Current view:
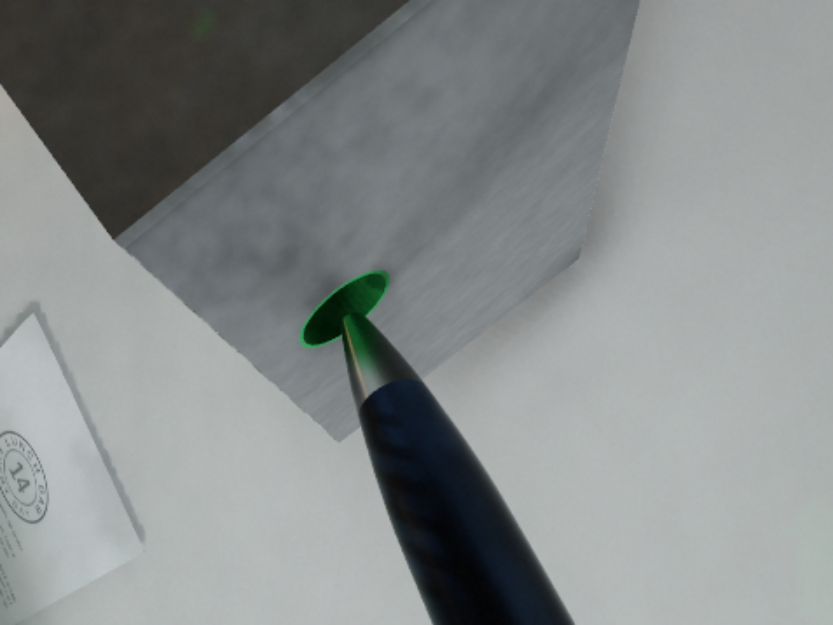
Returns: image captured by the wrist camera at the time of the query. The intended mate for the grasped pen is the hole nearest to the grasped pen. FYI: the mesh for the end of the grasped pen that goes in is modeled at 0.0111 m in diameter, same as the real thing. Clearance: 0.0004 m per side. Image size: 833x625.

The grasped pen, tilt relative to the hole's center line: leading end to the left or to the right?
Right
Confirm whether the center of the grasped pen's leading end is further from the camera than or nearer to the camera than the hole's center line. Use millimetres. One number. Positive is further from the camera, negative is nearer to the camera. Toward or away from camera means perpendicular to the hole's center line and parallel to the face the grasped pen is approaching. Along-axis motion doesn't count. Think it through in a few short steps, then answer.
Leading end at (353, 322), hole at (345, 310)
Gap along the axis ≈ 0.9 mm
Pushed straight in, it lands at (348, 316)
Its miss has a component of 7.2 px further from the camera
Scale that way ≈ 3.06 px/mm
Offset = 7.2 / 3.06 = 2.4 mm
So: 2.4
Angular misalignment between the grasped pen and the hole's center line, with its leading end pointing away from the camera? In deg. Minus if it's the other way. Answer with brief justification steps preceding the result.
If it were straight, the grasped pen would be seen about 70° from end-on
It's seen about 45° from end-on
Its rear end leans 70 - 45 = 25° nearer to the camera, so its leading end points further from the camera
So: 25
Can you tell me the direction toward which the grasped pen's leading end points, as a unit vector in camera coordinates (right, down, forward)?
[-0.31, -0.76, 0.58]
